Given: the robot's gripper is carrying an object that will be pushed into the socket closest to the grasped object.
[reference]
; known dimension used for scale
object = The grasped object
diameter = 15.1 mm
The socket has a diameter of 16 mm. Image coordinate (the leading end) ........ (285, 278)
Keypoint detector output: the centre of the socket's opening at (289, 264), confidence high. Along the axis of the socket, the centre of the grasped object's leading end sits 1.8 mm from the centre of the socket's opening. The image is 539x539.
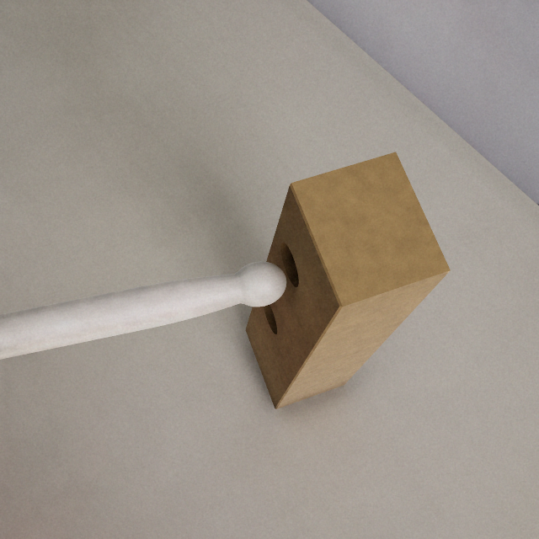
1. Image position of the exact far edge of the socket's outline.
(284, 266)
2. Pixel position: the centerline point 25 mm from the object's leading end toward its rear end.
(213, 293)
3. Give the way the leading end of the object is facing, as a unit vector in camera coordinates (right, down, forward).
[0.97, -0.19, 0.15]
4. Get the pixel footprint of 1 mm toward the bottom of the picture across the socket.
3.0
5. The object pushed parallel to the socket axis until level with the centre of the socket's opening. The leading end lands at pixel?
(290, 277)
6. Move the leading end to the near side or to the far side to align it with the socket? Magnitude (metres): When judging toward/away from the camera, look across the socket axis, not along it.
0.0034 m to the near side
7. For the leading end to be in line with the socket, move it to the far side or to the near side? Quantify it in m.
0.0034 m to the near side
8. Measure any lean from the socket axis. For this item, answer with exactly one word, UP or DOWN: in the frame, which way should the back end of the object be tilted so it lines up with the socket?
DOWN
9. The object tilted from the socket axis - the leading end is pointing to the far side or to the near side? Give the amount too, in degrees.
4 degrees to the near side
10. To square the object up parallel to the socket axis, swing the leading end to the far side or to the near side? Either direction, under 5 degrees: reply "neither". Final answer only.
neither
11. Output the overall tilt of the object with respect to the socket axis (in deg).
7
